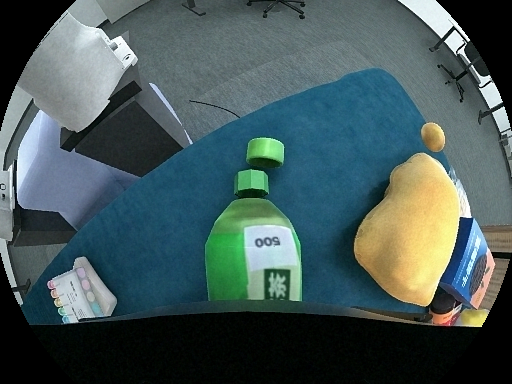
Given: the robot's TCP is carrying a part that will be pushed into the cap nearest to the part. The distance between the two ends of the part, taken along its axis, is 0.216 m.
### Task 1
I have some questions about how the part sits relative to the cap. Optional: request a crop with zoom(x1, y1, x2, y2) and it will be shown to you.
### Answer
zoom(190, 140, 350, 300)
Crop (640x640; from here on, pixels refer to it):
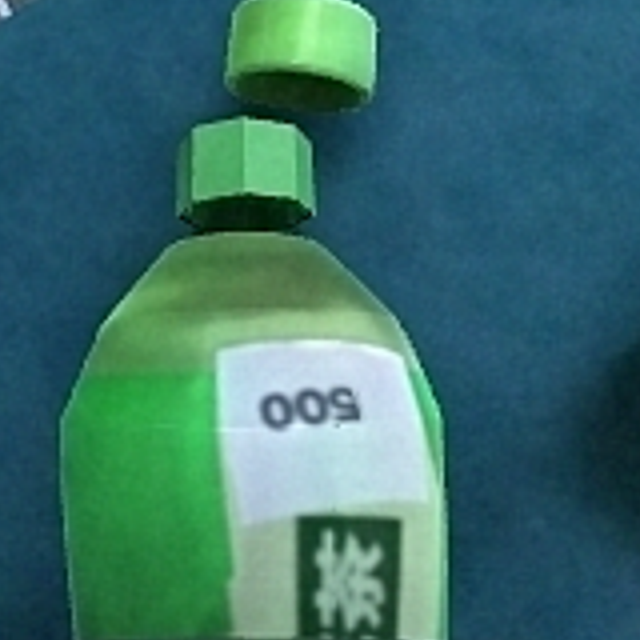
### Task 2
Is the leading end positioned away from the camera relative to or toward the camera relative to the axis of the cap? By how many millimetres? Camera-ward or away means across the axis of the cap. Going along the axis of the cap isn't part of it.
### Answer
Hard to tell from this view: probably between 16 mm toward and 3 mm toward. A closer look or another angle would help.
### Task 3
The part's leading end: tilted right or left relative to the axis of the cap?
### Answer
Left
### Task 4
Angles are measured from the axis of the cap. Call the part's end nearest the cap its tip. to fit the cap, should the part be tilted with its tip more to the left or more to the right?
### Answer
right
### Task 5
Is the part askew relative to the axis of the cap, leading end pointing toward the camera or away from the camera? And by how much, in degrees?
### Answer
Away, 10°
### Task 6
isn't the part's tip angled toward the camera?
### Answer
no
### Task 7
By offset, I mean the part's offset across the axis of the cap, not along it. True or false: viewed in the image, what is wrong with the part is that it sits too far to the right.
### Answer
False
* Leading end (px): [244, 145]
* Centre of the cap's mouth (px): [298, 92]
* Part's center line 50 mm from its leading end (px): [249, 408]
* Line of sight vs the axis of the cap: 73°
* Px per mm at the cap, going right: 4.9
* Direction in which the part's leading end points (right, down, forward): [-0.02, -0.95, 0.30]
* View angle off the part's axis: 67°
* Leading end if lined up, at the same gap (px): [291, 156]
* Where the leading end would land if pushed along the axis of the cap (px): [252, 78]
